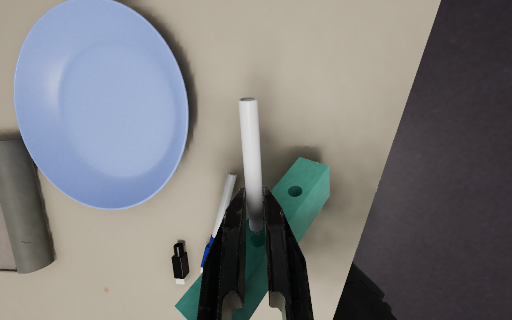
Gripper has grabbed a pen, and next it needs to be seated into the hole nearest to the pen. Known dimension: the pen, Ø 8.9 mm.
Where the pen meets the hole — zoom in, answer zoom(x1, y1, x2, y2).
zoom(200, 170, 300, 270)
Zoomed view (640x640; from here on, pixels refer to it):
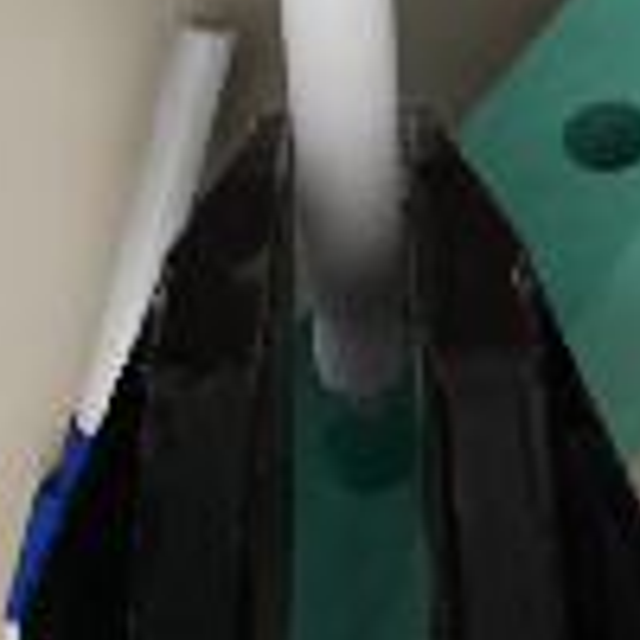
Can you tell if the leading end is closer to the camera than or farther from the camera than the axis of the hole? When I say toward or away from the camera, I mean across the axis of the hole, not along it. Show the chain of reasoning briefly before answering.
Leading end at (365, 412), hole at (372, 445)
Gap along the axis ≈ 2.0 mm
Pushed straight in, it lands at (369, 424)
Its miss has a component of 20.9 px farther from the camera
Scale that way ≈ 9.53 px/mm
Offset = 20.9 / 9.53 = 2.2 mm
Final answer: Farther
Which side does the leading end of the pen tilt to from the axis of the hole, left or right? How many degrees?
Left, 12 deg
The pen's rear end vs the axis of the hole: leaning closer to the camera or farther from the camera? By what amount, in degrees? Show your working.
Leading end at (365, 412)
30 mm back along its center line: (346, 136)
If it were straight, that would be at (288, 202)
The difference has a component of 50.9 px farther from the camera
At about 9.17 px/mm, that's 50.9 / 9.17 = 5.6 mm
Its rear end leans asin(5.6 / 30) = 11° that way, so its leading end points closer to the camera
Final answer: Farther, 11 deg
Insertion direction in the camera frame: [0.20, 0.74, 0.64]
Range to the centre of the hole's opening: 15.0 cm
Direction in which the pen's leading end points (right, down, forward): [0.05, 0.89, 0.45]
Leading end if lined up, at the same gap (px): (367, 433)
